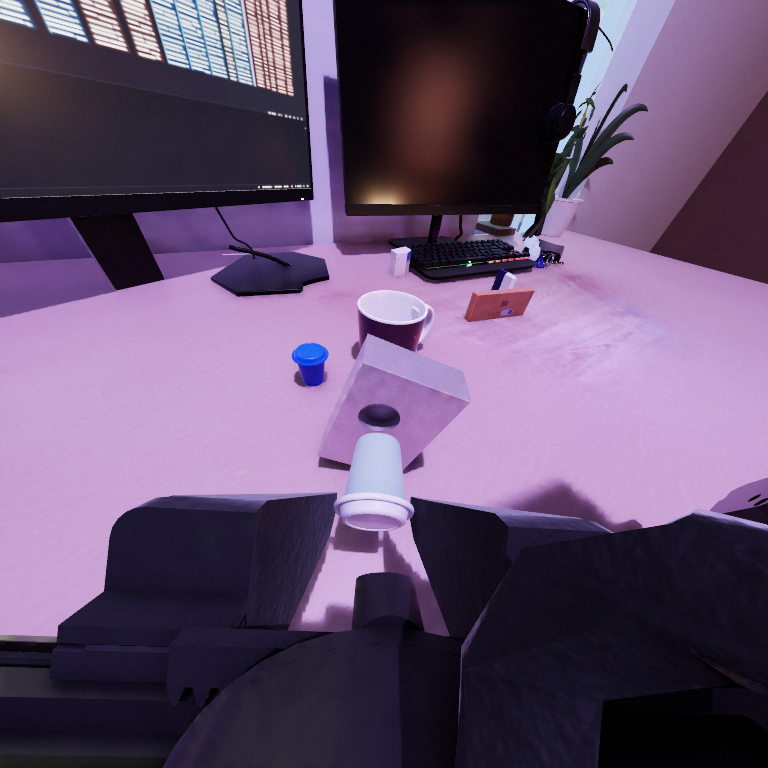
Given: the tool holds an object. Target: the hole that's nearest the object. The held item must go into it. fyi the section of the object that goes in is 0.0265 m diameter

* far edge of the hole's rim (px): [378, 431]
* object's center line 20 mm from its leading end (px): [376, 477]

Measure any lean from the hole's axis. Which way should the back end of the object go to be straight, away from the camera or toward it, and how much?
Toward the camera, 4 degrees.

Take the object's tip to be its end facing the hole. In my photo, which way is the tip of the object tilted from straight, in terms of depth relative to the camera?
Toward the camera
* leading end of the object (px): [378, 443]
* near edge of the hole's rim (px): [380, 403]

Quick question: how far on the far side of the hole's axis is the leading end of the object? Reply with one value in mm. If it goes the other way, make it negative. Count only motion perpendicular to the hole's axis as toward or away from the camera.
-4

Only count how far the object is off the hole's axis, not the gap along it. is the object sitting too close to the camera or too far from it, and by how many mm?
too close to the camera, 4 mm
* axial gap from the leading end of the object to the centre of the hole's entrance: 22 mm
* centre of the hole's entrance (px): [379, 418]
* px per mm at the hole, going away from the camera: 1.0
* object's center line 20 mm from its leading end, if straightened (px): [375, 475]
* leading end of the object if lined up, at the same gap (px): [376, 447]
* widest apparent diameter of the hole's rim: 42 px
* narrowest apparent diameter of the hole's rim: 27 px
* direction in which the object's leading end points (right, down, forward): [0.05, -0.72, 0.69]
